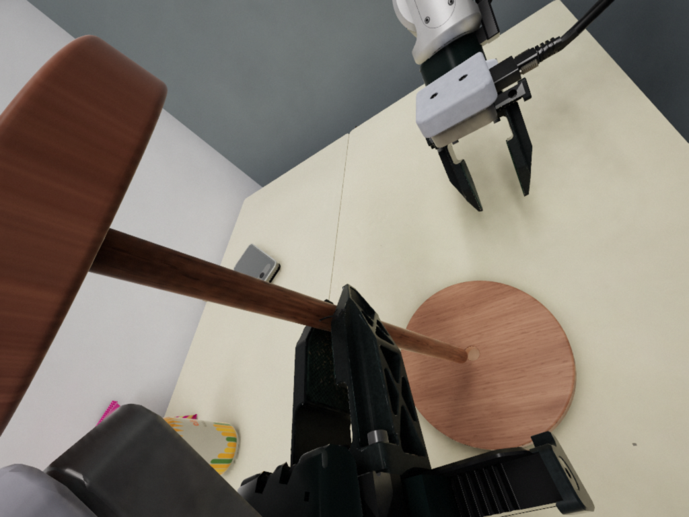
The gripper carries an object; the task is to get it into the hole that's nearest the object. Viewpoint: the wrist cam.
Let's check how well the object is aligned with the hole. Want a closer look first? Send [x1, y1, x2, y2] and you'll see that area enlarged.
[420, 310, 520, 410]
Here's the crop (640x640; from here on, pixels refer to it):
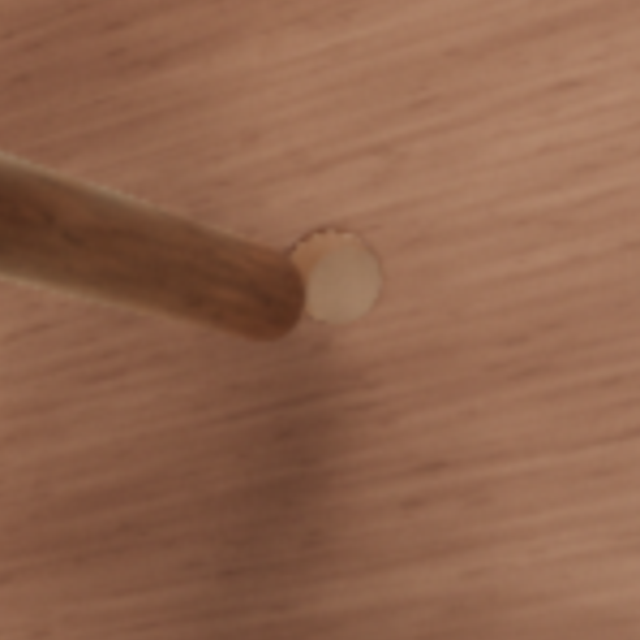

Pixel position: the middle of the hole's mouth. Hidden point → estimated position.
(331, 275)

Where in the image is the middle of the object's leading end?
(258, 292)

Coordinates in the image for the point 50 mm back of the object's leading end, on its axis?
(77, 238)

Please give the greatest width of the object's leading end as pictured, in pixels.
104 px

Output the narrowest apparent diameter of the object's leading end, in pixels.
92 px

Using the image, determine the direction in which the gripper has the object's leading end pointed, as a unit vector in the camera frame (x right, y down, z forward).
[0.66, 0.34, 0.67]

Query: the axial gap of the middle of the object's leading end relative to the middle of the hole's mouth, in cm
3.6 cm

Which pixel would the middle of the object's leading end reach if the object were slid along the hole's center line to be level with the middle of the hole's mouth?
(347, 356)

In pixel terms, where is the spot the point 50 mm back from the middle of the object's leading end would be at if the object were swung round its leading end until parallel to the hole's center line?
(100, 177)

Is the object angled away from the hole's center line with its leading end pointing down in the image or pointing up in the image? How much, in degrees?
Up, 7°

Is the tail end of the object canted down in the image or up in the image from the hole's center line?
Down

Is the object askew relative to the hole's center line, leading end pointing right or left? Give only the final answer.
Right

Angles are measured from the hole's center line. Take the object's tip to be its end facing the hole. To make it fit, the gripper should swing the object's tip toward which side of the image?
Left

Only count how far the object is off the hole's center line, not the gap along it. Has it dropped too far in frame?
Yes

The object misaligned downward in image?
Yes
